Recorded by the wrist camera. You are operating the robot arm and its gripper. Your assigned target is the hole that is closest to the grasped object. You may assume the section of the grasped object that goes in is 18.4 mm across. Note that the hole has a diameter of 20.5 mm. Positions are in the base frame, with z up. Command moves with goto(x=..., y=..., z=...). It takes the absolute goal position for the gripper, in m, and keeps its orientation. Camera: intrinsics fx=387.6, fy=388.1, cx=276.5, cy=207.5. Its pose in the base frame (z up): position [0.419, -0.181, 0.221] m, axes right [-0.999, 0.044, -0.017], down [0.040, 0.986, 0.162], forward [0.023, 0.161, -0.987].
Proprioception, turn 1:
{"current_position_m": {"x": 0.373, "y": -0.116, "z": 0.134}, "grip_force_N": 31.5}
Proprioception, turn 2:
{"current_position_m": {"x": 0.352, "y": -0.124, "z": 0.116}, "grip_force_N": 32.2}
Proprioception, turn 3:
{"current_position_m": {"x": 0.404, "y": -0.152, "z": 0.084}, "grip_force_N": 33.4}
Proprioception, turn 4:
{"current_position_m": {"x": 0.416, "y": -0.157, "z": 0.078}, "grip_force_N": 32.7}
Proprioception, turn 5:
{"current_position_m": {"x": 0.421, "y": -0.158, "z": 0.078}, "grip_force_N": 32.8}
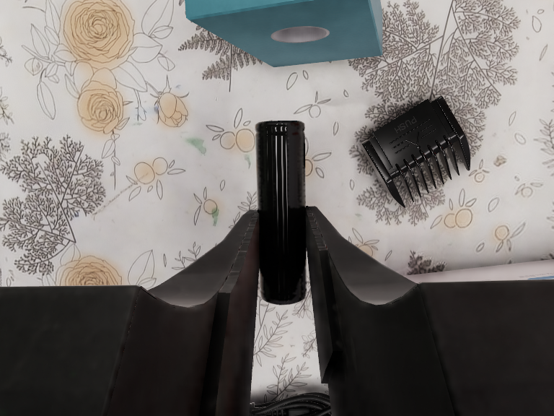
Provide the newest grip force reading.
32.8 N
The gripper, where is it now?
{"x": 0.421, "y": -0.158, "z": 0.078}
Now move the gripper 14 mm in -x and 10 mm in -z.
goto(x=0.407, y=-0.158, z=0.068)
